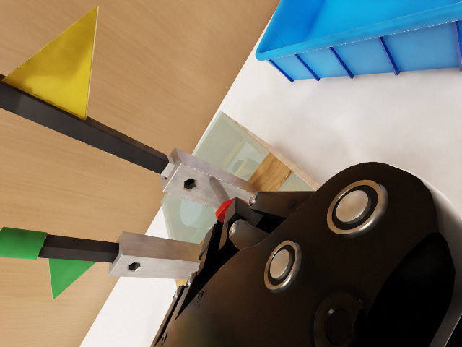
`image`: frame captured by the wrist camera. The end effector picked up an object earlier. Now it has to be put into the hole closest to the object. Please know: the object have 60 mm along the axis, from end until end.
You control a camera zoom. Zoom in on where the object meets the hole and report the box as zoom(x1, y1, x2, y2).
zoom(140, 130, 240, 230)
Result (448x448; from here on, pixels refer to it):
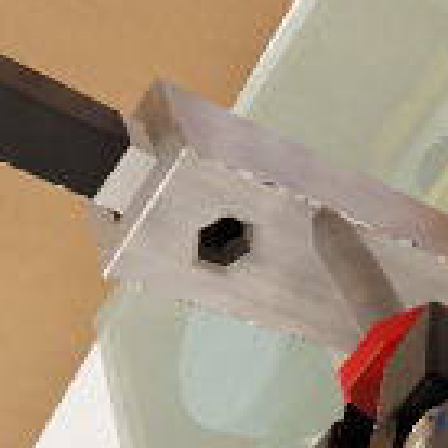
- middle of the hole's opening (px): [227, 244]
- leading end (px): [323, 217]
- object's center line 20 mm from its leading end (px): [384, 318]
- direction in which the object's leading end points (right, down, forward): [-0.41, -0.56, 0.72]
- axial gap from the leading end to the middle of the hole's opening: 1.9 mm
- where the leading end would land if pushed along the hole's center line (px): [318, 209]
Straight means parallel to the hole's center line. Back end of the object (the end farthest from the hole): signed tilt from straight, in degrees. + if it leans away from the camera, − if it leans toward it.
3°
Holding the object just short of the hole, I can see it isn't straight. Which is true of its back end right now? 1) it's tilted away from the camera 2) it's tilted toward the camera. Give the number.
1
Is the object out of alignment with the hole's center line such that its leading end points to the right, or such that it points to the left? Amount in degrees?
left, 1 degree
